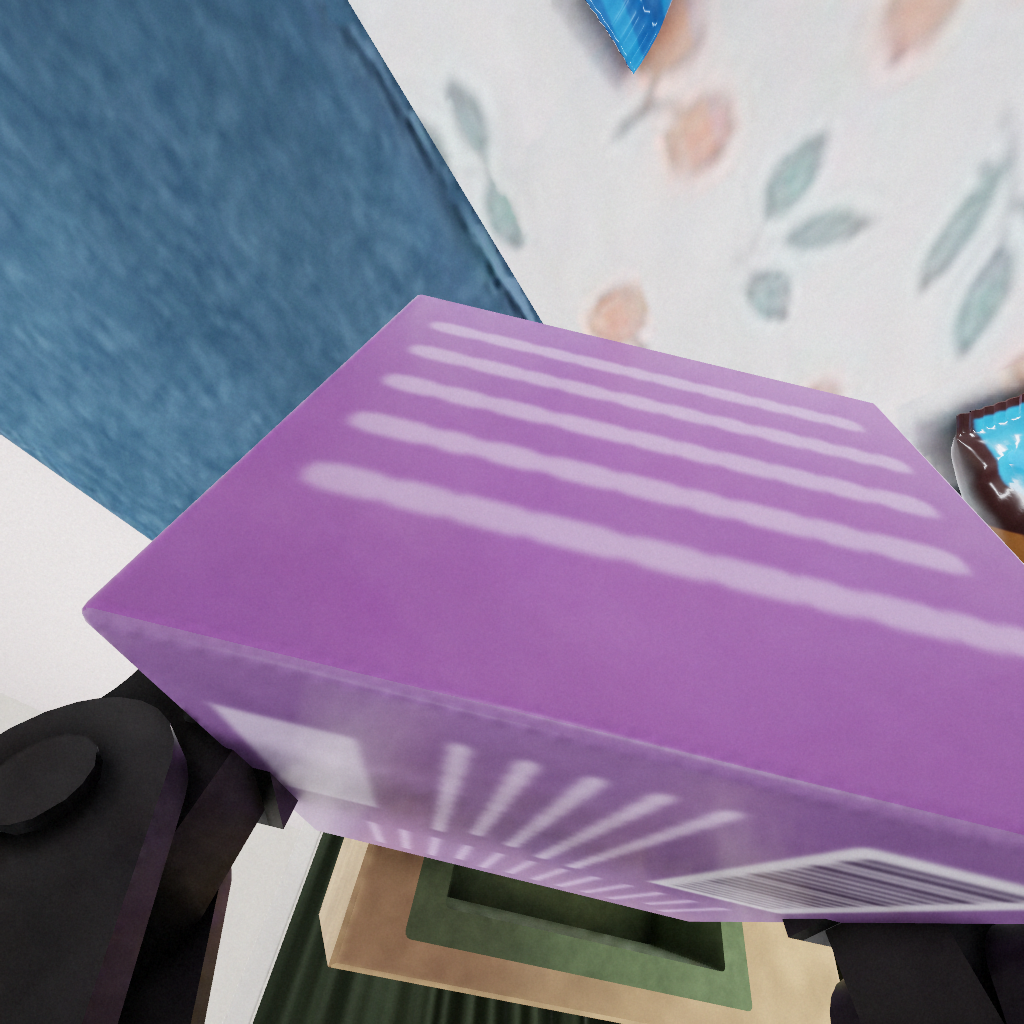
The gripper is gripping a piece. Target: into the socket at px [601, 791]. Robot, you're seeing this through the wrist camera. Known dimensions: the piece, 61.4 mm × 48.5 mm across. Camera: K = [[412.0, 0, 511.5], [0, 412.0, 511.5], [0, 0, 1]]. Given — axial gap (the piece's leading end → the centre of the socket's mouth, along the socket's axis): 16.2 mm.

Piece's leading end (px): [524, 716]
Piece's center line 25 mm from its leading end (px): [553, 661]
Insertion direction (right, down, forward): [-0.38, 0.55, 0.74]
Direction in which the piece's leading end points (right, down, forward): [-0.17, 0.69, 0.70]
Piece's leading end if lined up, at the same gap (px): [644, 788]
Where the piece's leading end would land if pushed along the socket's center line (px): [495, 729]
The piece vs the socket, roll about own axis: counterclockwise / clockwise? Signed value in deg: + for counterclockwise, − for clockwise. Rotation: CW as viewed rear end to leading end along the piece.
0
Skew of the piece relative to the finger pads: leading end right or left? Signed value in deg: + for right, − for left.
0
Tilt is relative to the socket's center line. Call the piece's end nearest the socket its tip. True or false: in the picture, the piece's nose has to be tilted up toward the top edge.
True
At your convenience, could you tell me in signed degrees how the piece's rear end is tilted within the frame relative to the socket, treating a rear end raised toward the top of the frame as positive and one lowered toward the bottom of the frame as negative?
+11°
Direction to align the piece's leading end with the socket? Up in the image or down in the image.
Down
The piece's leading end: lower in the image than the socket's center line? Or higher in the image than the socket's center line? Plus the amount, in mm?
16 mm higher
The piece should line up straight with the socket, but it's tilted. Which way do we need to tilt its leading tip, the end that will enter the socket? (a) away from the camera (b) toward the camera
b
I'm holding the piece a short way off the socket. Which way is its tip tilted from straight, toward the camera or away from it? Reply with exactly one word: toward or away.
away
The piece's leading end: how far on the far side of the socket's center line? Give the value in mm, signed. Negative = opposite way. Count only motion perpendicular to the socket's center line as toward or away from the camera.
-24
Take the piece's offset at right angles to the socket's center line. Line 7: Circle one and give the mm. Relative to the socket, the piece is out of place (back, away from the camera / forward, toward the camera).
Forward, toward the camera, 24 mm
